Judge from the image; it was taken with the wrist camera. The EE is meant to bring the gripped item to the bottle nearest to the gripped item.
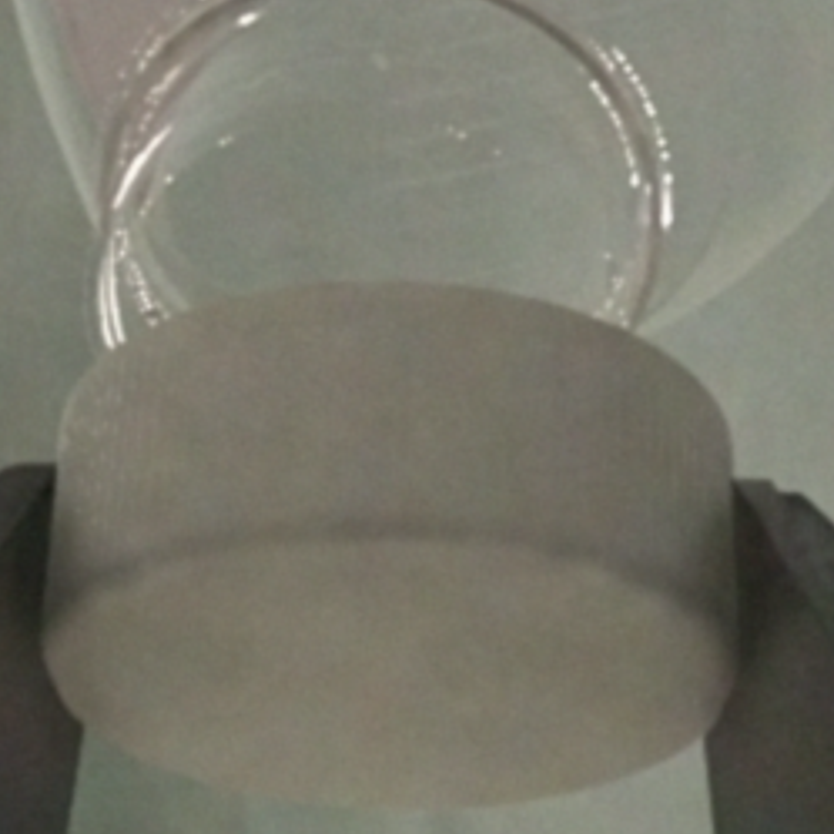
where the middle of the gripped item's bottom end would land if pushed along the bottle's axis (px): [411, 342]
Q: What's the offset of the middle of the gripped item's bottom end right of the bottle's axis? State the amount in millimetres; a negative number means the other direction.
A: +3.7
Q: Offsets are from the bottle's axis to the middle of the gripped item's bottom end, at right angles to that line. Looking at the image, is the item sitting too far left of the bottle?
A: No
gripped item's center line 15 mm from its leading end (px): [388, 679]
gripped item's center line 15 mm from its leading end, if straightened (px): [375, 608]
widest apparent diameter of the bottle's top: 532 px
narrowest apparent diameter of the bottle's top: 446 px
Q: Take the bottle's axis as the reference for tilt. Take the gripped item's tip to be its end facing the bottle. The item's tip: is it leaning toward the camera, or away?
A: toward
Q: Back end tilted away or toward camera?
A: away
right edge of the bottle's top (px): [626, 377]
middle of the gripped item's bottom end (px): [396, 457]
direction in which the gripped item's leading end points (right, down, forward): [0.03, -0.81, 0.59]
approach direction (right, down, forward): [0.08, -0.46, 0.88]
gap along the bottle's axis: 13.7 mm
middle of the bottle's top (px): [359, 335]
